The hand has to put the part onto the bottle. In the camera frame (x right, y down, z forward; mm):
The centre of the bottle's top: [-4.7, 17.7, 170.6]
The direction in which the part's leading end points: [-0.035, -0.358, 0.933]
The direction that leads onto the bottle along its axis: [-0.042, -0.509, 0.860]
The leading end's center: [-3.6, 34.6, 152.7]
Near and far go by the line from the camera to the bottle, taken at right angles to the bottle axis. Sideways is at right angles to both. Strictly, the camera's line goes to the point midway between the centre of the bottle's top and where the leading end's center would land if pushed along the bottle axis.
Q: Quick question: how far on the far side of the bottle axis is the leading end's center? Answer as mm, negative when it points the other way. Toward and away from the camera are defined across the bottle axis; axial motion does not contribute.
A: 5.4
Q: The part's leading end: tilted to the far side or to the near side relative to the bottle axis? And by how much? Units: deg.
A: Far side, 10°
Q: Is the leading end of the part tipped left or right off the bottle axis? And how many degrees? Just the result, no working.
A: 0°
